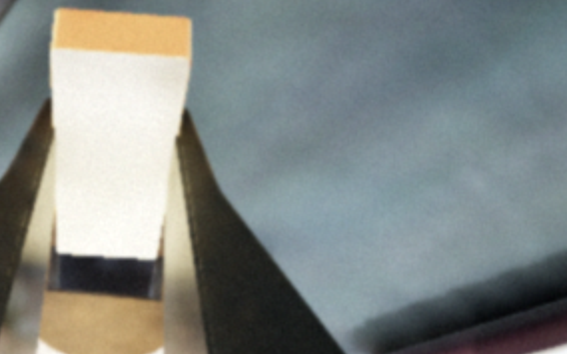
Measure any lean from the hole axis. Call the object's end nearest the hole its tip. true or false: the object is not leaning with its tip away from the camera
false
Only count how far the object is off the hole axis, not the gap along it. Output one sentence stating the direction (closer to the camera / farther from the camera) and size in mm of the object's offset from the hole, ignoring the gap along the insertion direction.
The object is 4.3 mm closer to the camera.
